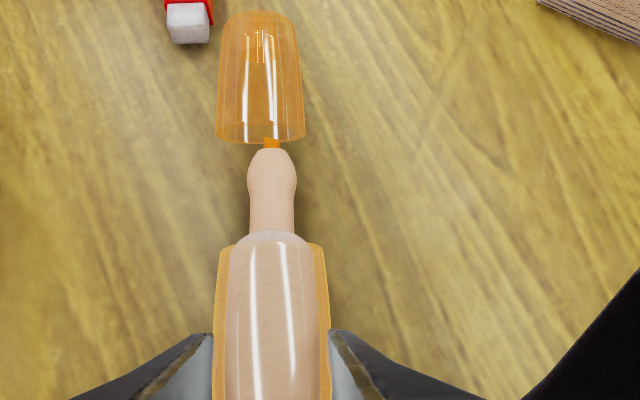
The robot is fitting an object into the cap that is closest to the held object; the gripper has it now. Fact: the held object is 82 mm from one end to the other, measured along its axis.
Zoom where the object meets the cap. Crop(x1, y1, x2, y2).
crop(170, 40, 410, 280)
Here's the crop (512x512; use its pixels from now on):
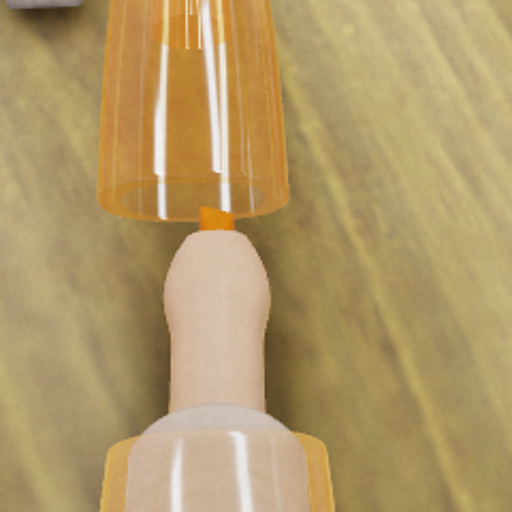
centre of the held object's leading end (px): [216, 207]
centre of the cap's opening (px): [193, 200]
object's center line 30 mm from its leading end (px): [217, 425]
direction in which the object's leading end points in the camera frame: [-0.04, -0.90, 0.44]
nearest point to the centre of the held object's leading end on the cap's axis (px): [193, 219]
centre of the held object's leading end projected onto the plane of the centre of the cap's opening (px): [215, 187]
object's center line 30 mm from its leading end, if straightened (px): [222, 438]

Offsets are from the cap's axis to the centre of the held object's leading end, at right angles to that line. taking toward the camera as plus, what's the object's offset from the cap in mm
+4 mm

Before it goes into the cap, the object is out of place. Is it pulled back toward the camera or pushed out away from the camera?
Pulled back

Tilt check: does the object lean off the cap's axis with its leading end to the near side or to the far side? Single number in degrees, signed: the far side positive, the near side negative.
+10

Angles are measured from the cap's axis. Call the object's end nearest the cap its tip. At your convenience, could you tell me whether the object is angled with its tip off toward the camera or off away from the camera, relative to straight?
Away

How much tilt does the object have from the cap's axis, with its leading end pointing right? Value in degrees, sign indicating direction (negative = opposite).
+1

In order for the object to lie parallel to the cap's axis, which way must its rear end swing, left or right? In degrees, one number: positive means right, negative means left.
+1
